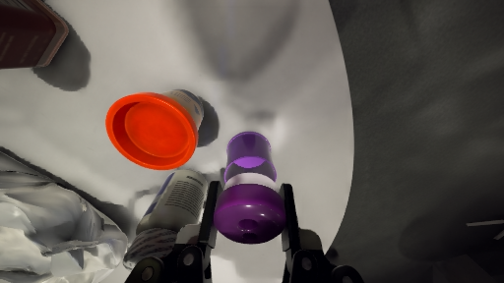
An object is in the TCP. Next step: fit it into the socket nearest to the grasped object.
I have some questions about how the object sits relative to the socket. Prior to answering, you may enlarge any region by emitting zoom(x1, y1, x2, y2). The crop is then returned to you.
zoom(180, 153, 310, 283)
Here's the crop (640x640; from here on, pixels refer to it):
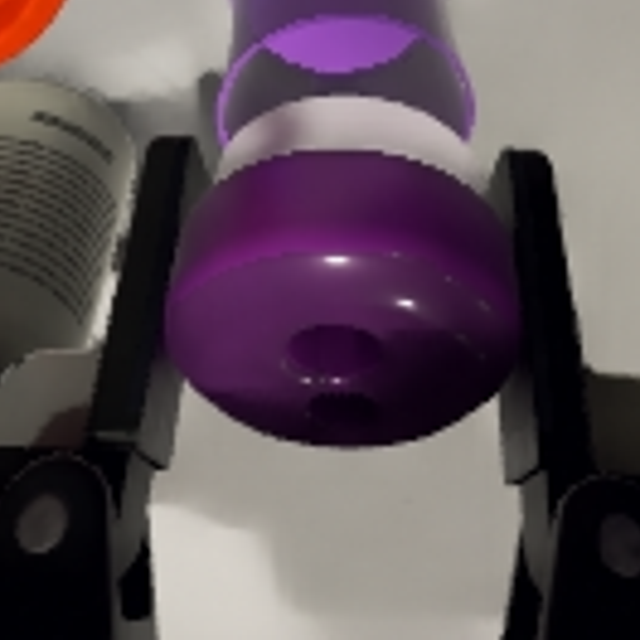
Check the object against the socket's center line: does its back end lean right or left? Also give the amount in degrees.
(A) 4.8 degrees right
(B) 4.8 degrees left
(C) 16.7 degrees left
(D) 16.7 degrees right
B
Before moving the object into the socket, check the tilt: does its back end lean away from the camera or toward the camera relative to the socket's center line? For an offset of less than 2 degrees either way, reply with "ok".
away
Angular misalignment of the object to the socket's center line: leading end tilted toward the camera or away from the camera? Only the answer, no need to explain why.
toward
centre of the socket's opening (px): (346, 120)
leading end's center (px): (348, 190)
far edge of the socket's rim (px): (351, 207)
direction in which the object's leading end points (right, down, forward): [0.03, -0.56, 0.83]
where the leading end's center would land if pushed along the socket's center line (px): (344, 120)
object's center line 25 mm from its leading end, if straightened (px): (357, 344)
